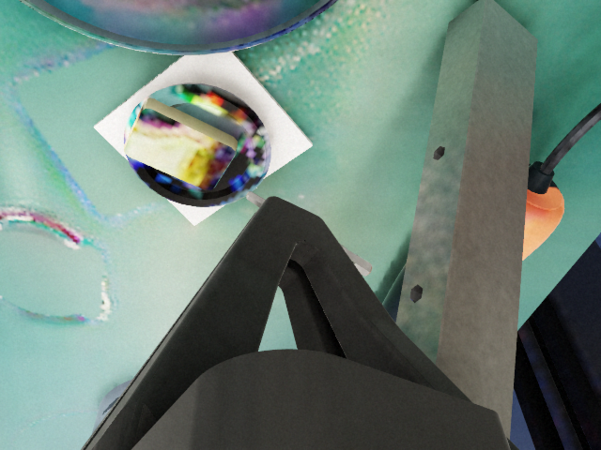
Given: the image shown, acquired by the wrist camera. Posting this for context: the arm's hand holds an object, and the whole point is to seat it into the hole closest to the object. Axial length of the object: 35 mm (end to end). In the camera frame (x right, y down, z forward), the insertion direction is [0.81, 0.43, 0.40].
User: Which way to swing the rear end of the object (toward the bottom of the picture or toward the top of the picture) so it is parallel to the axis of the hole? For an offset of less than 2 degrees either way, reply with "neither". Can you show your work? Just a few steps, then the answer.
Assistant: Leading end at [369, 270]
30 mm back along its center line: [266, 206]
If it were straight, that would be at [265, 217]
The difference has a component of 10.5 px toward the top of the picture
At about 4.5 px/mm, that's 10.5 / 4.5 = 2.3 mm
Its rear end leans asin(2.3 / 30) = 4° that way, so its leading end points toward the bottom of the picture
Answer: down
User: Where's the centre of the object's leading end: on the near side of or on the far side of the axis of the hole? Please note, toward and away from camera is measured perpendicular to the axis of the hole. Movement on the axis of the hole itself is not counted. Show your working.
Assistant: Leading end at [369, 270], hole at [416, 293]
Gap along the axis ≈ 13.6 mm
Pushed straight in, it lands at [410, 291]
Its miss has a component of 6.0 px to the far side
Scale that way ≈ 2.51 px/mm
Offset = 6.0 / 2.51 = 2.4 mm
Answer: far side
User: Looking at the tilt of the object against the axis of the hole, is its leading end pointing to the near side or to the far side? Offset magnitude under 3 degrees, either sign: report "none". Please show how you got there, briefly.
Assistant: If it were straight, the object would be seen about 58° from end-on
It's seen about 65° from end-on
Its rear end leans 65 - 58 = 7° to the far side, so its leading end points to the near side
Answer: near side
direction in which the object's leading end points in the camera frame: [0.81, 0.51, 0.28]
